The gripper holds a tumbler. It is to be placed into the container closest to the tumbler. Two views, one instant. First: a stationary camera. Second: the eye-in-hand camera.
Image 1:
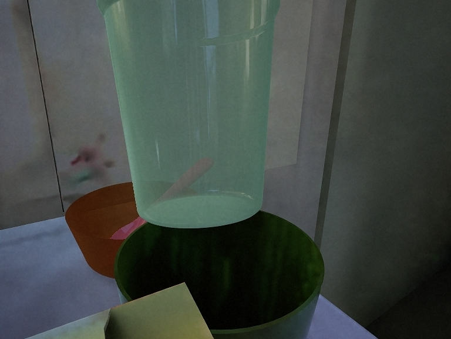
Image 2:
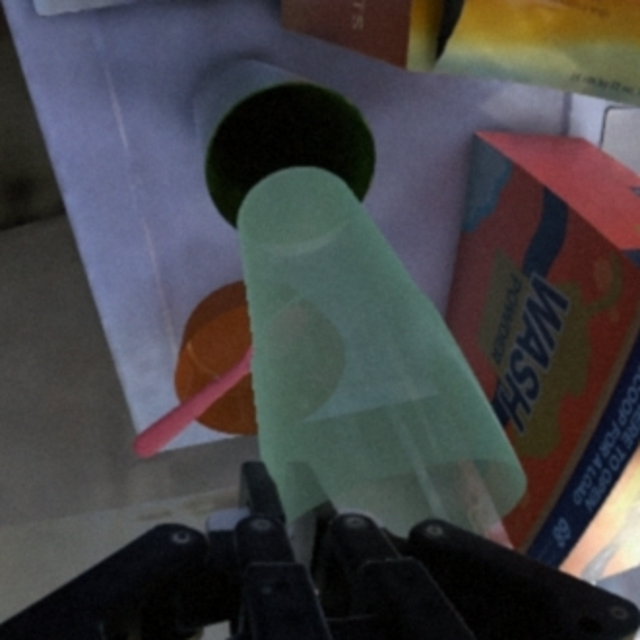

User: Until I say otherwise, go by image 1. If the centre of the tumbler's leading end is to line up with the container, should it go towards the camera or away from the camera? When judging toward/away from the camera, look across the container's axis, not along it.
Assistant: Towards
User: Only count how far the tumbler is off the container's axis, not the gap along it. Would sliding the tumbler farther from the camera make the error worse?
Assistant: Yes
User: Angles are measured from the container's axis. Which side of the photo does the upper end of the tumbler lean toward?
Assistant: The left.
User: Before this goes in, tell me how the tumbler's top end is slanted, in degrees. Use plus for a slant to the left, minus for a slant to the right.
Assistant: +3°
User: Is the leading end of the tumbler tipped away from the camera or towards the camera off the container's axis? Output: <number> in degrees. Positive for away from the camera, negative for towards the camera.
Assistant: -10
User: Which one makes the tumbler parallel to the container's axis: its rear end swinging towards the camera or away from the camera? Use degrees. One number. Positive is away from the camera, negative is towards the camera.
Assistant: -10
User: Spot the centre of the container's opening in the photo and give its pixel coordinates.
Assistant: (220, 248)
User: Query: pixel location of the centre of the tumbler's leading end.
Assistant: (201, 208)
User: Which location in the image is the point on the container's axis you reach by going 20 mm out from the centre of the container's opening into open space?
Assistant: (220, 201)
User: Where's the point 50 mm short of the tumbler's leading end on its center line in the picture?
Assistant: (195, 91)
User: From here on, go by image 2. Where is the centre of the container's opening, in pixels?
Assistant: (293, 166)
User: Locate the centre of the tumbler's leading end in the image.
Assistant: (296, 215)
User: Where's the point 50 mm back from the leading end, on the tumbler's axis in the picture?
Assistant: (326, 293)
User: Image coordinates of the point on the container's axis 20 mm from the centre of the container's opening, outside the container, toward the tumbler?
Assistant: (307, 184)
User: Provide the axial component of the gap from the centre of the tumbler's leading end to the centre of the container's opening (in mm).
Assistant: 8.1 mm
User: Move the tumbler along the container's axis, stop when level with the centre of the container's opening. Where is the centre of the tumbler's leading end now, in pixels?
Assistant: (291, 207)
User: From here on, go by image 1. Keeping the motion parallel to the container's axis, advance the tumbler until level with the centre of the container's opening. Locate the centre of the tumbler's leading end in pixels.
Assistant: (201, 225)
